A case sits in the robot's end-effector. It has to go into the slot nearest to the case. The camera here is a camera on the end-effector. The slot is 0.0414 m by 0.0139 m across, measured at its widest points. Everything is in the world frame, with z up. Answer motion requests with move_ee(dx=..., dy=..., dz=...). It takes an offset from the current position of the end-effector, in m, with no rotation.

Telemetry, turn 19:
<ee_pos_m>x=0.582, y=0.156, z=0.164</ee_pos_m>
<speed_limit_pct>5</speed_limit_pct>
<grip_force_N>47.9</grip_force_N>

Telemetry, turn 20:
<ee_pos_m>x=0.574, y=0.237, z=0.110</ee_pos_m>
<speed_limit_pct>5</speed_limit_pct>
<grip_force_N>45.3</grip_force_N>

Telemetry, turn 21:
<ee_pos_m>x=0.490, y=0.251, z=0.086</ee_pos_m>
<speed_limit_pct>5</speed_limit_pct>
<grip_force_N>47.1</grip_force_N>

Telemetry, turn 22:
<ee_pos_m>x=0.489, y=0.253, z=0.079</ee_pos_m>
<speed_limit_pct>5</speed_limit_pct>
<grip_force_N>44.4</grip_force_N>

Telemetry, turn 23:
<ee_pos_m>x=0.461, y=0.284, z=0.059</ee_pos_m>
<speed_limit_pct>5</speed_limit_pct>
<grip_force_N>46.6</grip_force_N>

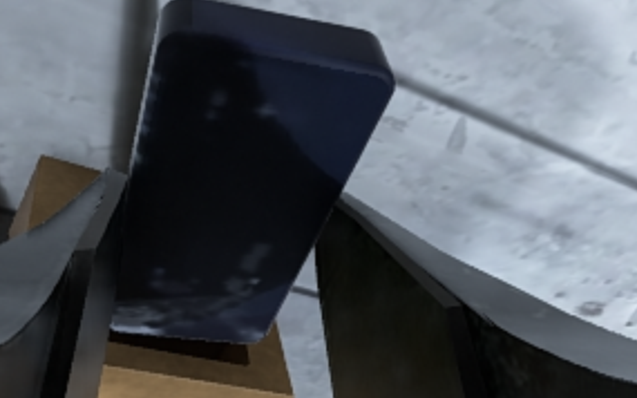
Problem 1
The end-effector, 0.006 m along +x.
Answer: move_ee(dx=0.006, dy=0.000, dz=0.000)

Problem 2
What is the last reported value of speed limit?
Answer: 5%

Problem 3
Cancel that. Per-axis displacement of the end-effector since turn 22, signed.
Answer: x=-0.028, y=0.031, z=-0.020
